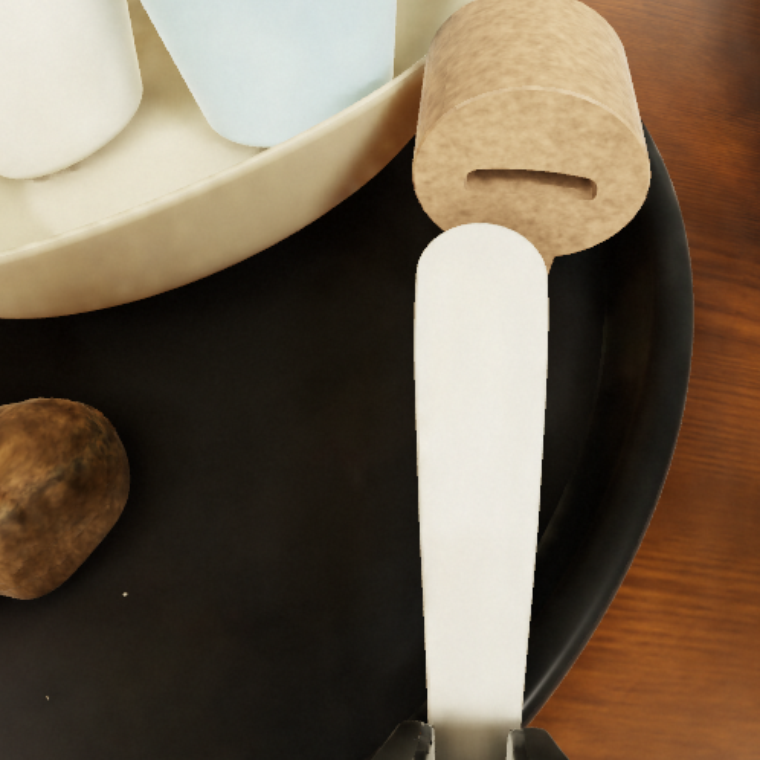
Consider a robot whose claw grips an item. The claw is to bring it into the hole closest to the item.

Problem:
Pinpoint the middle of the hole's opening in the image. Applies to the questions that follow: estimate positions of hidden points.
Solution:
[531, 182]
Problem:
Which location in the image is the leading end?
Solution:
[482, 226]
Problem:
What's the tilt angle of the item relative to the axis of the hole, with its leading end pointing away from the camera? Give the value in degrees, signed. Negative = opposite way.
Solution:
-5.9
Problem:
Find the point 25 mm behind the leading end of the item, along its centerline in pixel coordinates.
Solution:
[481, 345]
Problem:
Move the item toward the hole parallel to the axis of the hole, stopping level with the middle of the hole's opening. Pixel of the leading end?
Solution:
[483, 201]
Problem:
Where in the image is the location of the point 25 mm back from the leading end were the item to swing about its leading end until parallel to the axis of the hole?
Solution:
[480, 336]
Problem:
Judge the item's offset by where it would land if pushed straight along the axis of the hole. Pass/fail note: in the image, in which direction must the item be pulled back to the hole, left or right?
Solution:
Right
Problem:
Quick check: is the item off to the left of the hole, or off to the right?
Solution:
It's off to the left.
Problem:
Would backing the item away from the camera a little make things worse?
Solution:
Yes
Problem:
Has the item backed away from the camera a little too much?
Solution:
Yes
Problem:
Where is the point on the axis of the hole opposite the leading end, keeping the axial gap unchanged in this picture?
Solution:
[532, 206]
